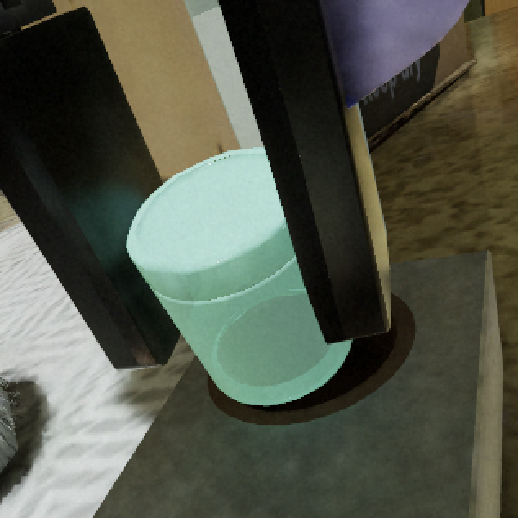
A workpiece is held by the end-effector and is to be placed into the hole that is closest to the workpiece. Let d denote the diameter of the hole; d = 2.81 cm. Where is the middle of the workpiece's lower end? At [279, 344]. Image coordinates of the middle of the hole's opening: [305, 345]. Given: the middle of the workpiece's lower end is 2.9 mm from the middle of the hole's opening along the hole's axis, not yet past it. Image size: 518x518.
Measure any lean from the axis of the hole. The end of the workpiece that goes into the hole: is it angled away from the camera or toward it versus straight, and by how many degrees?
Away from the camera, 12°

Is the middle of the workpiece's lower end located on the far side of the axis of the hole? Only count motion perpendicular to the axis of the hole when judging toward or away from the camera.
No

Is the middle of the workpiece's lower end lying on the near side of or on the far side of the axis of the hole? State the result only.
Near side
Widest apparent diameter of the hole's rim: 184 px
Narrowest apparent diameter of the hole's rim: 104 px
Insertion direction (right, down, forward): [0.35, 0.74, 0.57]
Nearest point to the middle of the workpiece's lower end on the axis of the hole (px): [299, 331]
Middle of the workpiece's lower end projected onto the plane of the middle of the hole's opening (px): [285, 358]
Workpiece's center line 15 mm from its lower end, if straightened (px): [242, 258]
